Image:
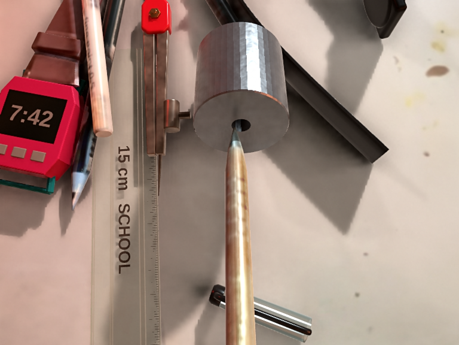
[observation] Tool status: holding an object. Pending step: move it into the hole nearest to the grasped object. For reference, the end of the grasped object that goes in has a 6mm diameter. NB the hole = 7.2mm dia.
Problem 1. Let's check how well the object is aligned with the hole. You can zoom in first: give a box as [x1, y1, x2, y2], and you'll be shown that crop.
[190, 80, 300, 190]
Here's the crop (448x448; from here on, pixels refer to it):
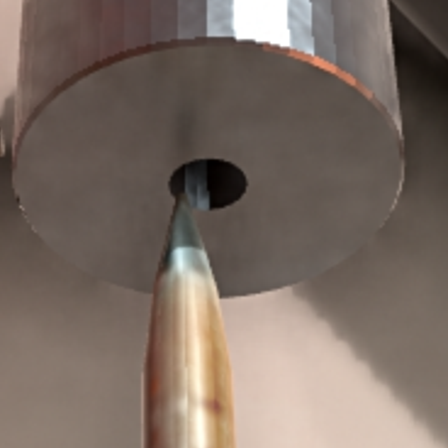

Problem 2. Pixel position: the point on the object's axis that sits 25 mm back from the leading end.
[187, 406]

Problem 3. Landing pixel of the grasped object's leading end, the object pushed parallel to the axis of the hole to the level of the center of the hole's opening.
[182, 179]

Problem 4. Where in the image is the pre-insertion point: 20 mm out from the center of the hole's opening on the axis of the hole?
[212, 366]

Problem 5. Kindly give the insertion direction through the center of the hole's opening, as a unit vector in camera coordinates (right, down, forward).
[0.00, -0.83, 0.55]

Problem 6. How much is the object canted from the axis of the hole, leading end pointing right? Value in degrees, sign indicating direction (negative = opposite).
-0.6

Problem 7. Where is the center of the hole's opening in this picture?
[207, 184]

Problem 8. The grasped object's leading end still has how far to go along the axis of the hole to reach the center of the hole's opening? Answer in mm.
2.0 mm

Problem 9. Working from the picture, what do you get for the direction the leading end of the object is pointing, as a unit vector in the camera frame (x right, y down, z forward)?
[-0.01, -0.75, 0.66]

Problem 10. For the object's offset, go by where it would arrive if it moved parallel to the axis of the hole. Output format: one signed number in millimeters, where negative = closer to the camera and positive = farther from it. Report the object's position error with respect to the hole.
-0.7

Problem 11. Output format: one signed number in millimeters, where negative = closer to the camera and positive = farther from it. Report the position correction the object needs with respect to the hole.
0.7

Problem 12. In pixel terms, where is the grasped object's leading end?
[182, 196]

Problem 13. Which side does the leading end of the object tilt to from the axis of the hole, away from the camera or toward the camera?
away

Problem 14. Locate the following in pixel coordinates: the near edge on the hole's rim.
[207, 158]
